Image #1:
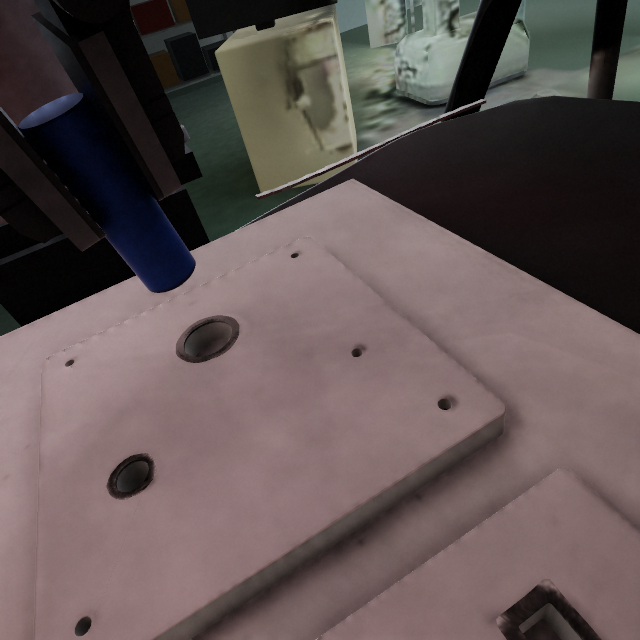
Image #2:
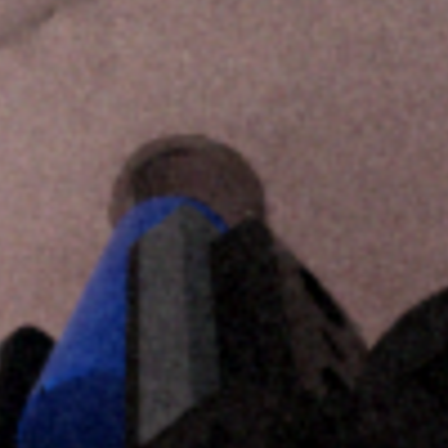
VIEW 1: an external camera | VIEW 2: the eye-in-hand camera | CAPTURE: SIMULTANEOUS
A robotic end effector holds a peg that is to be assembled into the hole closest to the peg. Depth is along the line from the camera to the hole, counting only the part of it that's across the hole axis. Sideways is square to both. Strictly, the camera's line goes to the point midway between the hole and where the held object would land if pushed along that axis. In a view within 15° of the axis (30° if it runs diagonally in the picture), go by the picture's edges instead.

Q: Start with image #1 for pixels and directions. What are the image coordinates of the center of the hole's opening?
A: [207, 338]
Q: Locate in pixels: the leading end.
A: [171, 274]
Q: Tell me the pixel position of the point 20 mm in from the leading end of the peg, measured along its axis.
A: [131, 220]
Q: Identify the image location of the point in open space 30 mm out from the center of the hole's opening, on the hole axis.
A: [168, 265]
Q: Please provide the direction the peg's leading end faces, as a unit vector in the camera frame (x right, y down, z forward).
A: [0.28, 0.64, 0.72]
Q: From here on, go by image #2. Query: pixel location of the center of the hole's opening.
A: [188, 213]
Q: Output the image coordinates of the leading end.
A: [173, 256]
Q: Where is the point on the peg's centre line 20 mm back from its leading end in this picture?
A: [151, 319]
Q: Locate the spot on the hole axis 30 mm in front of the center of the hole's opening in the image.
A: [175, 263]
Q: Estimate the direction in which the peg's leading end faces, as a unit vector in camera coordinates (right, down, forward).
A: [0.10, -0.35, 0.93]
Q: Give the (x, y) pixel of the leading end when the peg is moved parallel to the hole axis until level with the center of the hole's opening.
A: [185, 212]
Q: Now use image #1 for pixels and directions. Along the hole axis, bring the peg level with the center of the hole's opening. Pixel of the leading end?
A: [206, 337]
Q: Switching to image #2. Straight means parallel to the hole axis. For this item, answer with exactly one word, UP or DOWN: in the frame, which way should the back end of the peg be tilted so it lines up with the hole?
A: UP
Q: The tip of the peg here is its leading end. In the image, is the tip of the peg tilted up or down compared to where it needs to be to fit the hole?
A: up
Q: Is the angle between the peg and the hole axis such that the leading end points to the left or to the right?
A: right
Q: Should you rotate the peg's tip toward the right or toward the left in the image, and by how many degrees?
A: Toward the left, 3°
